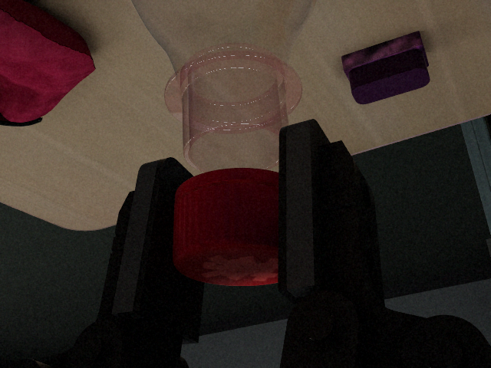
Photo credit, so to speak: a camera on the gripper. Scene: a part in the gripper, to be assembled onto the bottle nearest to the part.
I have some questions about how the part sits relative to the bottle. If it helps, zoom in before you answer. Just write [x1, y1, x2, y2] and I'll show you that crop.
[120, 60, 360, 300]
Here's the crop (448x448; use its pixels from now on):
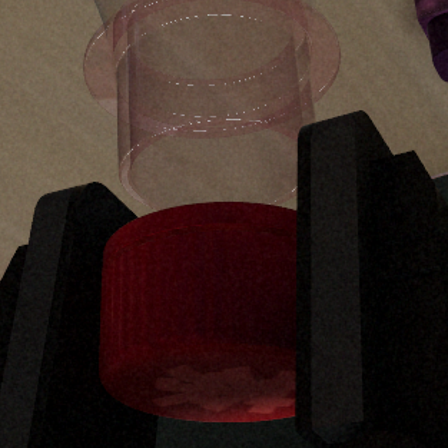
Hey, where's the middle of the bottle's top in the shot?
(220, 173)
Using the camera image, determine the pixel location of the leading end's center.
(228, 257)
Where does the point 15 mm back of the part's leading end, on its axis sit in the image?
(228, 379)
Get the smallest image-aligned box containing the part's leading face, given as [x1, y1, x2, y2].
[103, 200, 352, 304]
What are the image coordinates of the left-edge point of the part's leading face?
(104, 259)
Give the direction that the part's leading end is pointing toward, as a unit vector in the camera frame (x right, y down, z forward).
[0.00, -0.90, 0.44]
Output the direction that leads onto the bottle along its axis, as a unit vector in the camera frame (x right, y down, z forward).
[-0.07, -0.90, 0.44]
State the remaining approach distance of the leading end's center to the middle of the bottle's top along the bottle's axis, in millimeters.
11.4 mm
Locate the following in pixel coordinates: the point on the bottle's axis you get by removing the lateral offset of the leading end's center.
(226, 257)
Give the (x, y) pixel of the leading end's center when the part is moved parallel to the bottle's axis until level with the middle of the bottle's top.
(221, 173)
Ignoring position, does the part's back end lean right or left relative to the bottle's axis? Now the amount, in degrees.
left, 4°
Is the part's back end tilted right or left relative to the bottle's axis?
left
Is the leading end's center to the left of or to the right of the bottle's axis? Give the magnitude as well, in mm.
right, 0.2 mm
